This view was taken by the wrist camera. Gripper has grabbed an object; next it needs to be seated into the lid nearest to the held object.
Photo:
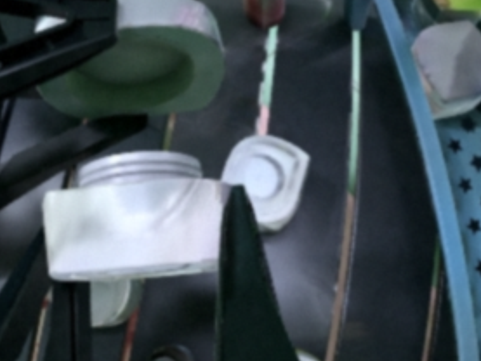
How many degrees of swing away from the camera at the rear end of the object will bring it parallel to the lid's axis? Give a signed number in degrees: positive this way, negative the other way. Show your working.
If it were straight, the object would be seen about 69° from end-on
It's seen about 74° from end-on
Its rear end leans 74 - 69 = 5° away from the camera, so its leading end points toward the camera
So: -5

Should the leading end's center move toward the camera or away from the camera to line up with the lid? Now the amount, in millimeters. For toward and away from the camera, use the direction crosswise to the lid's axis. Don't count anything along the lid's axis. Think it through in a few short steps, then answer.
Leading end at [139, 170], lid at [130, 79]
Gap along the axis ≈ 24.5 mm
Pushed straight in, it lands at [132, 98]
Its miss has a component of 19.3 px away from the camera
Scale that way ≈ 1.7 px/mm
Offset = 19.3 / 1.7 = 11.4 mm
So: 11.4 mm toward

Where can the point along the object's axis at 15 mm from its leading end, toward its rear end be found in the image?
[143, 221]

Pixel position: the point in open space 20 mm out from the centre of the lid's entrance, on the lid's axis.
[136, 140]

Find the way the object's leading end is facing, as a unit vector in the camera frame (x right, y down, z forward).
[-0.08, -0.98, 0.18]
